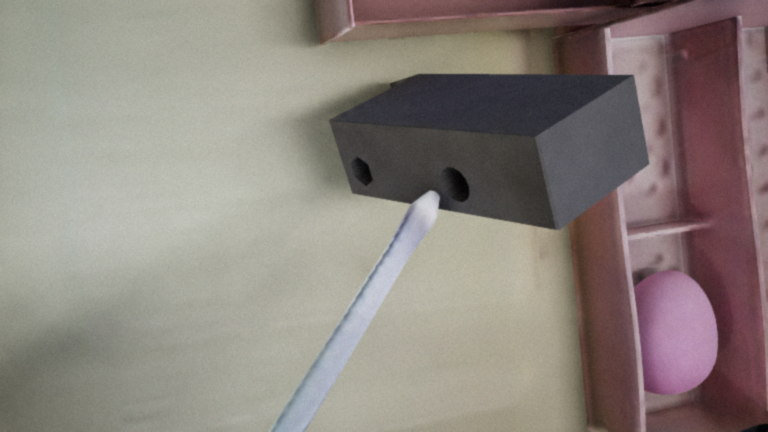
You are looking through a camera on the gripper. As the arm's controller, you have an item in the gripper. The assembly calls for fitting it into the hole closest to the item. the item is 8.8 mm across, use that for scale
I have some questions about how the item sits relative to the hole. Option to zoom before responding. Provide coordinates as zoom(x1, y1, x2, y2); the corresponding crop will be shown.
zoom(330, 120, 510, 300)
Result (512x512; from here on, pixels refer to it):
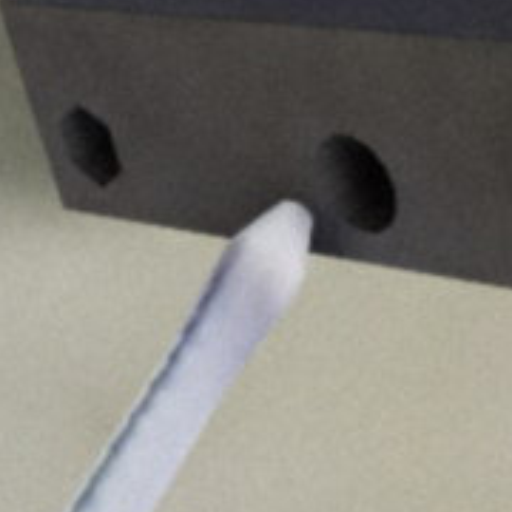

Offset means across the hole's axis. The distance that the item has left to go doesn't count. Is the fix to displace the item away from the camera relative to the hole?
No

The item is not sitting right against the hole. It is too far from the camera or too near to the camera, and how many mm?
Too far from the camera, by 10.7 mm.

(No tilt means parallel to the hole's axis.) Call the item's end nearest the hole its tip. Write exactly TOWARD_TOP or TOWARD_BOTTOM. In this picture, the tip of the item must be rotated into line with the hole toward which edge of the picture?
TOWARD_BOTTOM

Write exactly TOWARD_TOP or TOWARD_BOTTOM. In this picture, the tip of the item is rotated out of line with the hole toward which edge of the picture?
TOWARD_TOP

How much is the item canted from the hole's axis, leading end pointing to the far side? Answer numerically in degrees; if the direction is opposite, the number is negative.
+6.8

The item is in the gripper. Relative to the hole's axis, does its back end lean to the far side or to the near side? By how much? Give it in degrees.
6.8° to the near side
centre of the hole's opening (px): (356, 184)
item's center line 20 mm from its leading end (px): (210, 350)
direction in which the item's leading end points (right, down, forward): [0.45, -0.67, 0.59]
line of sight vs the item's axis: 51.1°
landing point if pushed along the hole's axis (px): (299, 211)
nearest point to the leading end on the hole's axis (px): (351, 187)
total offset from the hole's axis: 10.7 mm
